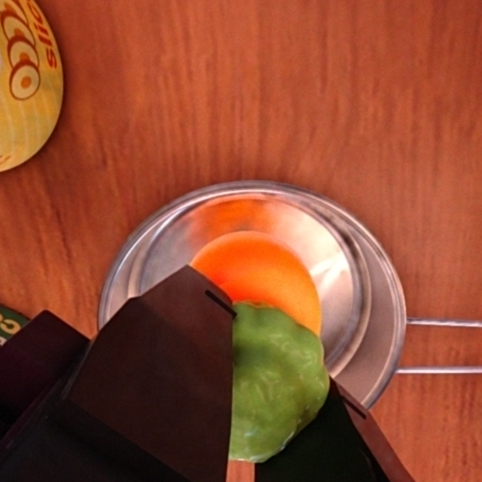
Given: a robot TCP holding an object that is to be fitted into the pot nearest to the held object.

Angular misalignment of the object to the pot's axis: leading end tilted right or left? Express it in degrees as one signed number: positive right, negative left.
1
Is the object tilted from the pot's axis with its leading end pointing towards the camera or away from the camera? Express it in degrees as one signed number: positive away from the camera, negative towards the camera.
1
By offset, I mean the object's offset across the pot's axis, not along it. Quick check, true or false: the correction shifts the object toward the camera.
False
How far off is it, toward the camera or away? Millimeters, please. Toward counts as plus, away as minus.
+17.4 mm
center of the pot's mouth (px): (252, 340)
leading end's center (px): (247, 293)
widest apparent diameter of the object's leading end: 128 px
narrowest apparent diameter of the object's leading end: 120 px
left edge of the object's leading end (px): (182, 298)
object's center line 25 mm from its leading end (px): (248, 336)
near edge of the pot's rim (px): (241, 191)
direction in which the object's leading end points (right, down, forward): [0.00, -0.31, 0.95]
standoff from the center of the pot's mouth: 0.31 cm
